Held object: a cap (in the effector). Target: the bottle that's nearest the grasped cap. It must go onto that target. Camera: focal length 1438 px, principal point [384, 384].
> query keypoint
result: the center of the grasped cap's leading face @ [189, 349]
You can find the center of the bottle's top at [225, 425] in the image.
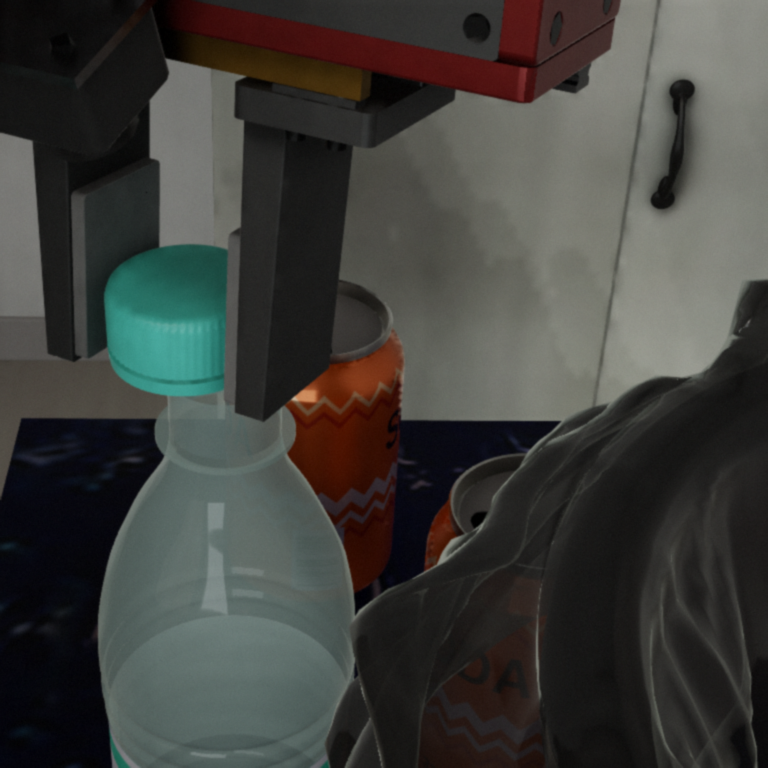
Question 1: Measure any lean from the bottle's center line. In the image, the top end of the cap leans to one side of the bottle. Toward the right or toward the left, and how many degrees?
Toward the left, 2°
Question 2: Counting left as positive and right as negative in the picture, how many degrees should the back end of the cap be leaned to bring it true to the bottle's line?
-2°
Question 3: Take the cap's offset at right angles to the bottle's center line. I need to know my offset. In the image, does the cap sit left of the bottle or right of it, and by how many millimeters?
Left of it, 7.4 mm
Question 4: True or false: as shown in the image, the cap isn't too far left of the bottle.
False
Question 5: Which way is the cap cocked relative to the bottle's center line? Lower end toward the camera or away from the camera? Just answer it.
Away
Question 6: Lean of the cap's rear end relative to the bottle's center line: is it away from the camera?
No
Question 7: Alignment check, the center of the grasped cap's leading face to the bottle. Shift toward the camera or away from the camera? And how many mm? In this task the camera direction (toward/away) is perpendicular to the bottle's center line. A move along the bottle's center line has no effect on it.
Away, 11.5 mm
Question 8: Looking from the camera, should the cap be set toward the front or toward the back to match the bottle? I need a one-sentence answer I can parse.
It should be set toward the back.
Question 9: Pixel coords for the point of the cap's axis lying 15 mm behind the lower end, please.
[184, 288]
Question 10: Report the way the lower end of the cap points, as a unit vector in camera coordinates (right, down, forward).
[-0.01, 0.81, 0.59]
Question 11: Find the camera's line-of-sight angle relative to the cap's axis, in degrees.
56°
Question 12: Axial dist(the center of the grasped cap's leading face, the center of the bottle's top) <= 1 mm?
No
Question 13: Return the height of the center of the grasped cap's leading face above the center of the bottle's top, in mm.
28.2 mm
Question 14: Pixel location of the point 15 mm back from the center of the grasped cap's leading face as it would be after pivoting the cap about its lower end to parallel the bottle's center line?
[187, 287]
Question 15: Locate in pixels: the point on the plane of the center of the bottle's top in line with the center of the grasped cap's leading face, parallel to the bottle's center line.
[192, 456]
